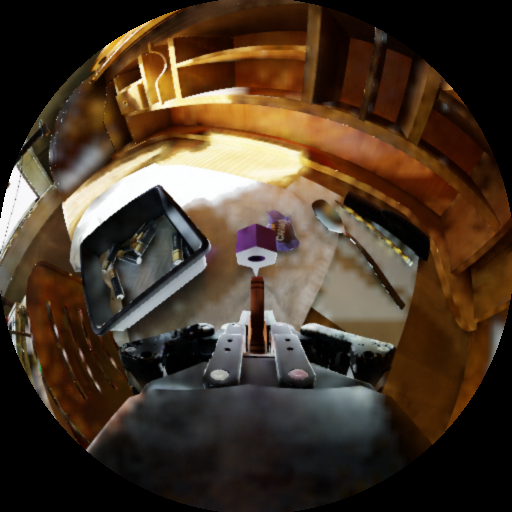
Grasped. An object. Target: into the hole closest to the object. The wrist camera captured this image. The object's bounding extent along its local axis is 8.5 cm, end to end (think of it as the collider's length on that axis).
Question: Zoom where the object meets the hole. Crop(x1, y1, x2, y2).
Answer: crop(190, 250, 290, 350)
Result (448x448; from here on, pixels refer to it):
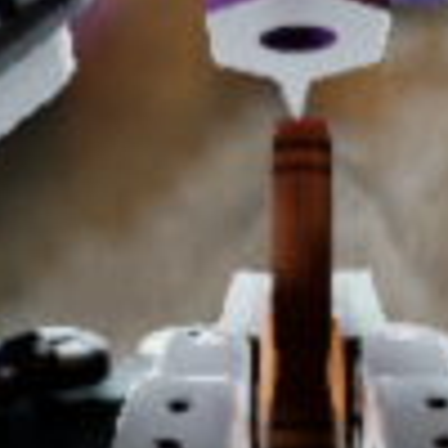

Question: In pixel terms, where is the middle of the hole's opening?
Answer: (298, 39)

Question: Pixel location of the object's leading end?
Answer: (301, 123)

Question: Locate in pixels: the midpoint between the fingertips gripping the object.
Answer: (302, 322)

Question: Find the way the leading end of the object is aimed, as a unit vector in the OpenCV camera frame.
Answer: [0.00, -0.89, 0.46]

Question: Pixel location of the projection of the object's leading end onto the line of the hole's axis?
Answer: (299, 117)

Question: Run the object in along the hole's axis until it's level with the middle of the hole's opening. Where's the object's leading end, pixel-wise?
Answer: (299, 45)

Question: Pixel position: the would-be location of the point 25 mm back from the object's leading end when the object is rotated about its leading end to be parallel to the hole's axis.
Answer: (304, 236)

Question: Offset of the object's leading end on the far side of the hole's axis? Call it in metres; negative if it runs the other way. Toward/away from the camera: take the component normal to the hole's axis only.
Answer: 0.003

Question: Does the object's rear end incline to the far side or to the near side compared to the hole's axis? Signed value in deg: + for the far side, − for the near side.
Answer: 4
